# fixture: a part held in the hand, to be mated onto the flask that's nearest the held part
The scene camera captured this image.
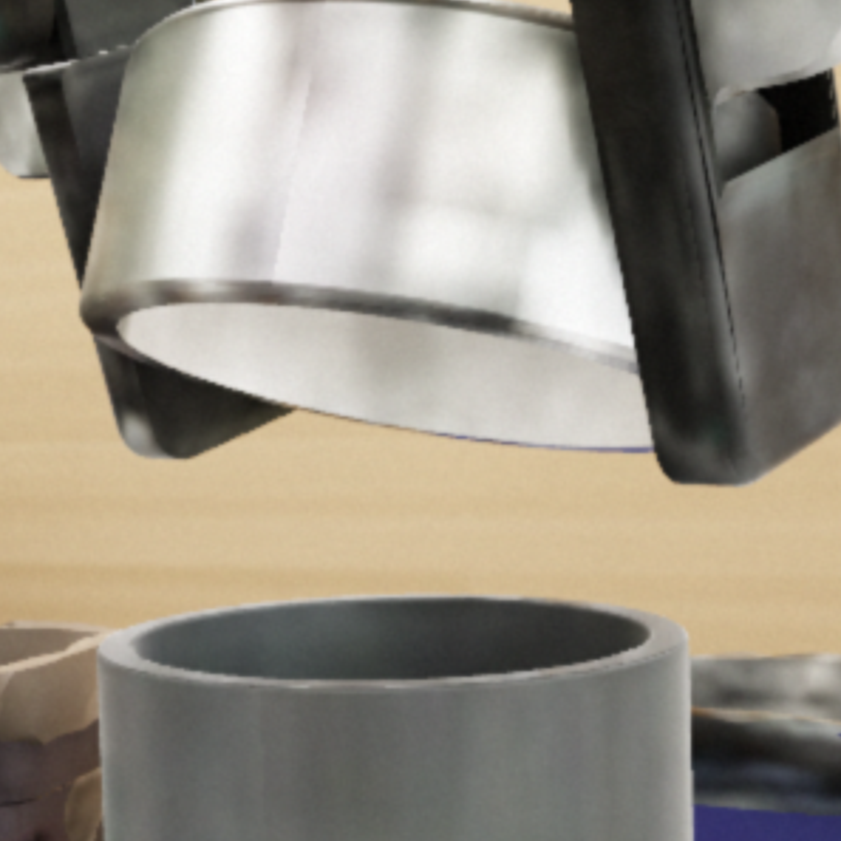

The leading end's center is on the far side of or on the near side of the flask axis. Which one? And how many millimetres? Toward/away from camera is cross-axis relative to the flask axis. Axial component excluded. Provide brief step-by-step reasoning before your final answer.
Leading end at (409, 382), flask at (388, 633)
Gap along the axis ≈ 20.5 mm
Pushed straight on, it lands at (417, 628)
Its miss has a component of 4.6 px to the far side
Scale that way ≈ 1.86 px/mm
Offset = 4.6 / 1.86 = 2.5 mm
=> Far side, 2.5 mm
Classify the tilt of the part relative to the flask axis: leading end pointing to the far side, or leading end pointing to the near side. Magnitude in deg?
Near side, 12°
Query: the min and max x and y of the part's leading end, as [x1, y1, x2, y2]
[76, 290, 756, 455]
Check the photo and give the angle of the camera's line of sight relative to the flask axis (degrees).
81°
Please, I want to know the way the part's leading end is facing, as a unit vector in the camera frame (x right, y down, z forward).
[-0.18, 0.98, -0.11]
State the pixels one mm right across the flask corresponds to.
12.2
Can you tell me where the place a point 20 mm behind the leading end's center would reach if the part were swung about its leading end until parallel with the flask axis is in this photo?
(401, 139)
